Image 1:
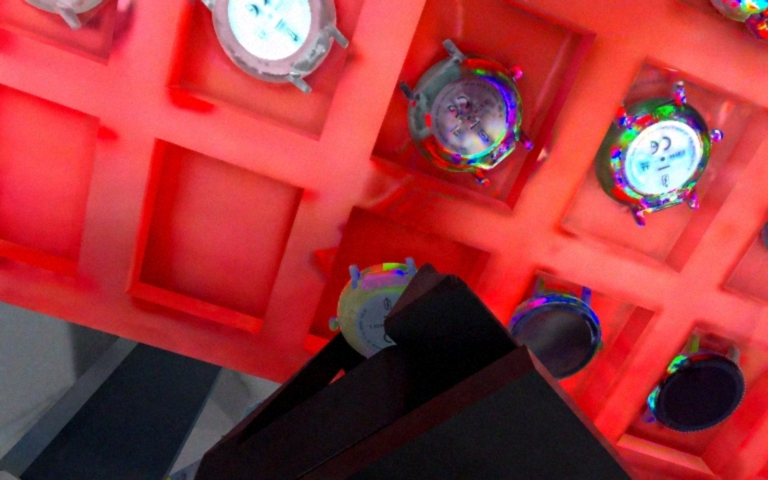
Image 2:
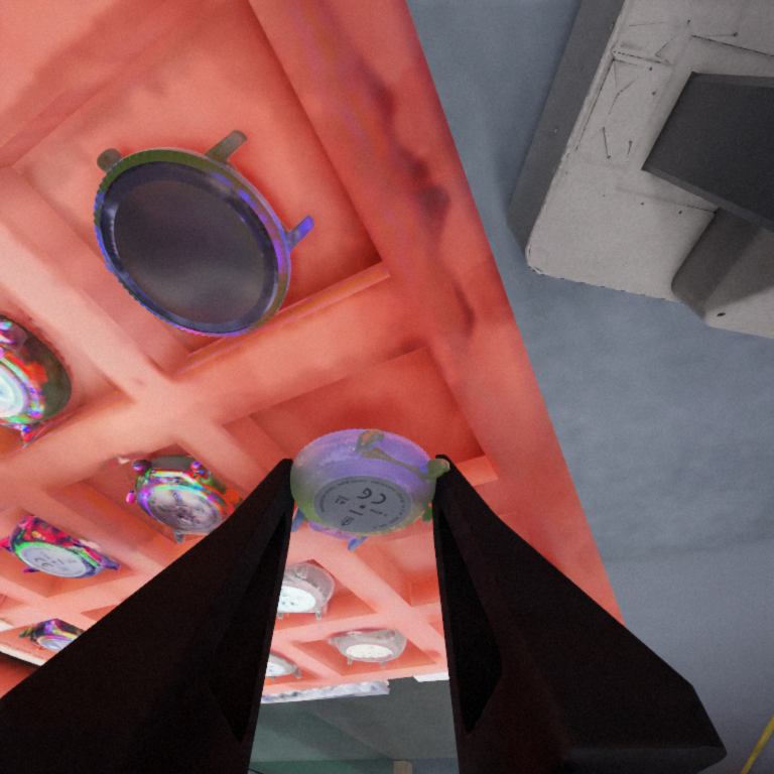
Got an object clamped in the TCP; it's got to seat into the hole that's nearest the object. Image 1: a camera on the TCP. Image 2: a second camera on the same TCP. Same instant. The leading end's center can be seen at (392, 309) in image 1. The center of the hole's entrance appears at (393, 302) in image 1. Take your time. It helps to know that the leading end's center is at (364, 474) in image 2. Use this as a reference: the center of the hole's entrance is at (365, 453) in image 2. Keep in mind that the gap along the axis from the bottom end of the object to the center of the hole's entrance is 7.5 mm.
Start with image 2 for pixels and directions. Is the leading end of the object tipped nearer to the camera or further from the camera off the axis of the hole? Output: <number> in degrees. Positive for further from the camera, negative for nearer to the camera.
-1

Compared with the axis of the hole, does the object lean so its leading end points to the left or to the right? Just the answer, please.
left

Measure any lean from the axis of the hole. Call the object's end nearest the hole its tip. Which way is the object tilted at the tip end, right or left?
Left

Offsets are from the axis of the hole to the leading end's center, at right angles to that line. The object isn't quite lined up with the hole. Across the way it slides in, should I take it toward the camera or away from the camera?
toward

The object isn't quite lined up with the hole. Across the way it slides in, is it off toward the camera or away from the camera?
away
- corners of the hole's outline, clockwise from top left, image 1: (352, 204), (492, 252), (428, 386), (302, 347)
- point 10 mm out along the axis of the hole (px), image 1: (394, 314)
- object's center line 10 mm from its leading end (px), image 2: (362, 502)
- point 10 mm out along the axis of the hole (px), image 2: (362, 479)
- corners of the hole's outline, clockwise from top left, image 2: (220, 424), (426, 342), (499, 479), (325, 525)
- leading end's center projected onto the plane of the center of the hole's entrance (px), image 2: (366, 455)
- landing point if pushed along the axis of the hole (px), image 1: (391, 301)
